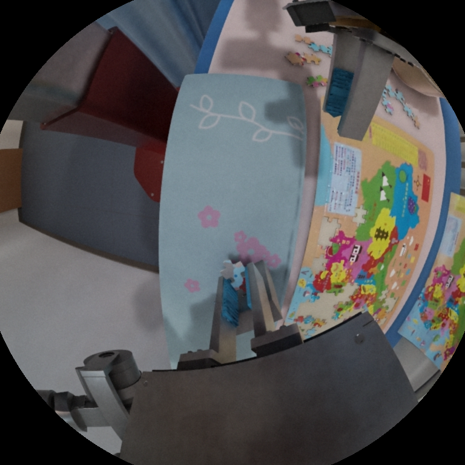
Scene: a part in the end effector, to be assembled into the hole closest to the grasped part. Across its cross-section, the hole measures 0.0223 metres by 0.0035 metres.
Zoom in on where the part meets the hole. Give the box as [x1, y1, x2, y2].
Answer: [190, 220, 290, 320]
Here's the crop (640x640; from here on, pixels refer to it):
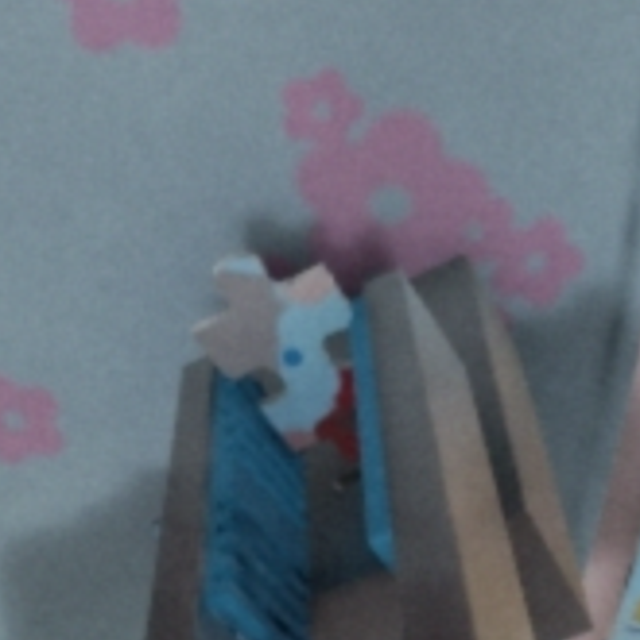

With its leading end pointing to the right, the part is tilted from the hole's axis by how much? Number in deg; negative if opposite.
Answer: +3

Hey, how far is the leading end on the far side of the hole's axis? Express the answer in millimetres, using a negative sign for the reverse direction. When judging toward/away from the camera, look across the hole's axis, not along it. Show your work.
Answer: Leading end at (371, 455), hole at (400, 456)
Gap along the axis ≈ 1.3 mm
Pushed straight in, it lands at (375, 461)
Its miss has a component of 8.6 px further from the camera
Scale that way ≈ 3.36 px/mm
Offset = 8.6 / 3.36 = 2.6 mm
Answer: +2.6

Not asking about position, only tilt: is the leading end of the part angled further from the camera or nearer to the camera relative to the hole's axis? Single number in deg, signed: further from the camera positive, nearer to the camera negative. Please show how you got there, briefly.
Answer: Leading end at (371, 455)
30 mm back along its center line: (271, 320)
If it were straight, that would be at (276, 302)
The difference has a component of 11.1 px nearer to the camera
At about 2.62 px/mm, that's 11.1 / 2.62 = 4.2 mm
Its tail end leans asin(4.2 / 30) = 8° that way, so its leading end points further from the camera
Answer: +8

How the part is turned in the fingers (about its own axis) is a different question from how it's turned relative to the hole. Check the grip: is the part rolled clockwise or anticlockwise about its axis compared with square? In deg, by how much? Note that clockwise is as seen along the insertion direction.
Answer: Anticlockwise, 2 degrees

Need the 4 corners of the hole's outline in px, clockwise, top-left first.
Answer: (334, 478), (466, 421), (468, 433), (334, 490)

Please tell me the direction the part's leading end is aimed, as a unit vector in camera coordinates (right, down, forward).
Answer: [0.51, 0.79, 0.34]

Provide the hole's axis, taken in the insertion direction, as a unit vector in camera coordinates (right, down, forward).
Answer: [0.49, 0.85, 0.20]
